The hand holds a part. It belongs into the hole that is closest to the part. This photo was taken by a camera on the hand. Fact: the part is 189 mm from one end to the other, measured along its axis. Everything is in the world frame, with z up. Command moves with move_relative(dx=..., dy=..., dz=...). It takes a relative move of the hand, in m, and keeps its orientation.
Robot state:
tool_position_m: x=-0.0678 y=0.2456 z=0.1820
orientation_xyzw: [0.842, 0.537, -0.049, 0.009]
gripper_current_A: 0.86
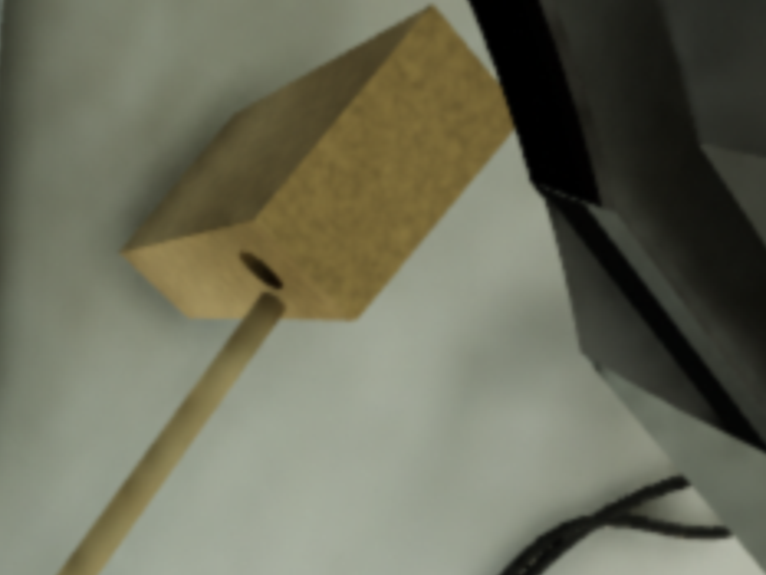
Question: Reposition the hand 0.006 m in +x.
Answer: move_relative(dx=0.0060, dy=0.0000, dz=0.0000)
